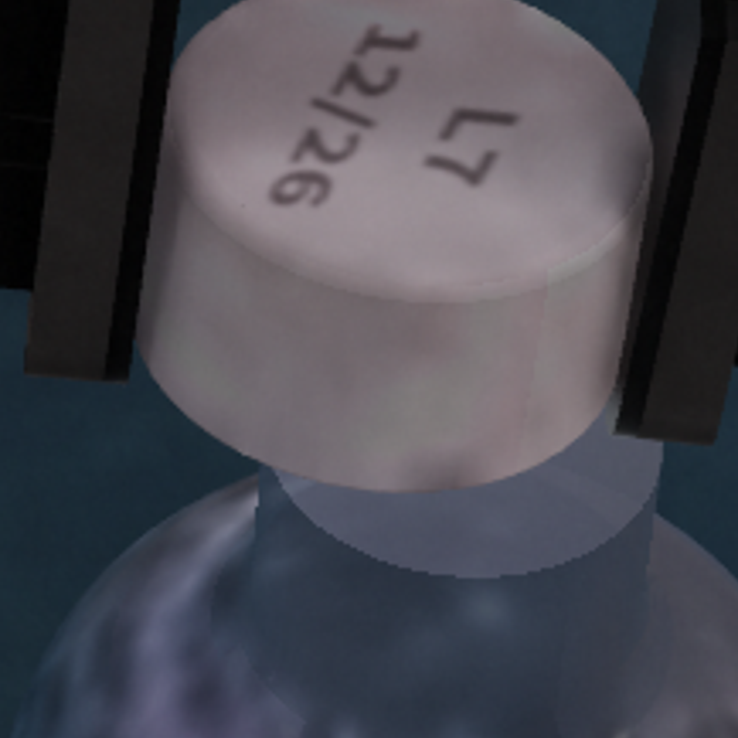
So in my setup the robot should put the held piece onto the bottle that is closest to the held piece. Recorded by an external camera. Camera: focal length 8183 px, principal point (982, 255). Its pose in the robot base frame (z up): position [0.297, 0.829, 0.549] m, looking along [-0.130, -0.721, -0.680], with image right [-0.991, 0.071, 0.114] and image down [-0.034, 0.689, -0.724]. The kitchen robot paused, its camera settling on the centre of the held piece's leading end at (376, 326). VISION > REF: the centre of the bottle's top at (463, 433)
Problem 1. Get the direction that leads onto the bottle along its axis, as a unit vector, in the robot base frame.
[0.00, 0.00, -1.00]
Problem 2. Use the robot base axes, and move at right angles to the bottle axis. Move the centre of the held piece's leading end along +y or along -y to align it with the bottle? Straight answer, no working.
+y
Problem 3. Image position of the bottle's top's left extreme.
(261, 414)
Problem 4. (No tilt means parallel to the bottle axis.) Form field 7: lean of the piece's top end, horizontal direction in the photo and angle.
Right, 3°
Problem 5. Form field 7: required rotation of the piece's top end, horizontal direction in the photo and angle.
Left, 3°
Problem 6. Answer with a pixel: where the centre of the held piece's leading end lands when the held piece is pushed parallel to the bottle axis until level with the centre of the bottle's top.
(371, 380)
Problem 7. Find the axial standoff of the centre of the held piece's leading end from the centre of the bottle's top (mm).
5 mm
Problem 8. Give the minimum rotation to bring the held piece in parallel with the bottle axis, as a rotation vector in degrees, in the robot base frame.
[-2, 3, 0]
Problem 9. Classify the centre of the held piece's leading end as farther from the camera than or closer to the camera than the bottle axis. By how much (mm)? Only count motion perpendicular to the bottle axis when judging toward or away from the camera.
farther, 4 mm
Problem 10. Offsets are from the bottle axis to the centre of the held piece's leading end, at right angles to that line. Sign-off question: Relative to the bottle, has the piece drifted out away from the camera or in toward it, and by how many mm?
Out away from the camera, 4 mm
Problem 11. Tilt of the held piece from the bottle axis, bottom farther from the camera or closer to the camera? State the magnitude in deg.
closer, 3 deg
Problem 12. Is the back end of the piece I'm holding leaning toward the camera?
No.
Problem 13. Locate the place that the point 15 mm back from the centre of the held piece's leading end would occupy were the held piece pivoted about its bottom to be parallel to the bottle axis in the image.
(390, 157)
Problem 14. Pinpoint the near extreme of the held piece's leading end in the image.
(359, 492)
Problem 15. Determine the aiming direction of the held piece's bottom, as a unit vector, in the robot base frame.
[0.06, 0.04, -1.00]
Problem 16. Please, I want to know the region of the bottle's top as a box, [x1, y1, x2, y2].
[266, 297, 659, 575]
